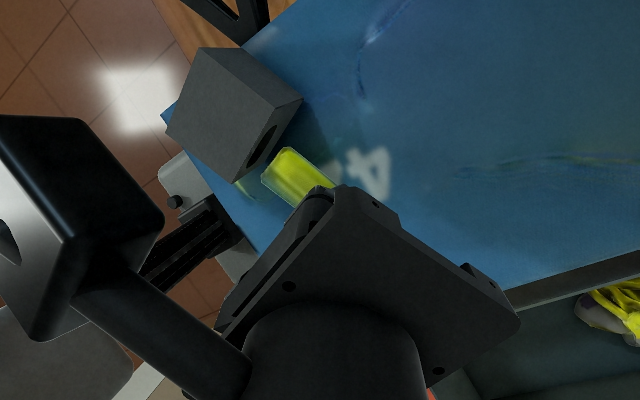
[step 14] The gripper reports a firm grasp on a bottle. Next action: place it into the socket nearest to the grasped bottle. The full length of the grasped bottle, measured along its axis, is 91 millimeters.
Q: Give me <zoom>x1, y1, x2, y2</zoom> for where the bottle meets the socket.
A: <zoom>210, 80, 330, 200</zoom>
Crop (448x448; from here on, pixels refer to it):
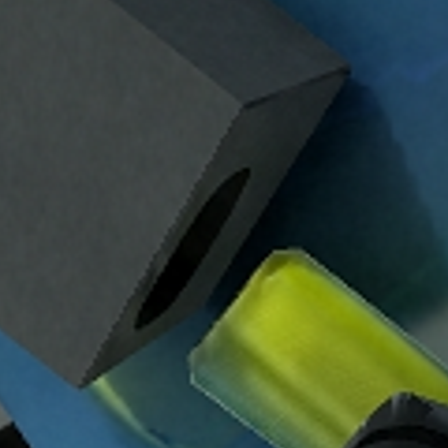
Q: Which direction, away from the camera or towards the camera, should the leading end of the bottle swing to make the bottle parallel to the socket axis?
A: away
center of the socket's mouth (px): (191, 251)
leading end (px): (229, 304)
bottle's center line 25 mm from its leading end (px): (358, 405)
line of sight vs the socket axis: 78°
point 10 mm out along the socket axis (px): (244, 292)
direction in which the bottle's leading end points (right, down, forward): [-0.77, -0.60, -0.21]
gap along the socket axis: 9.1 mm
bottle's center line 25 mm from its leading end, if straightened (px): (359, 407)
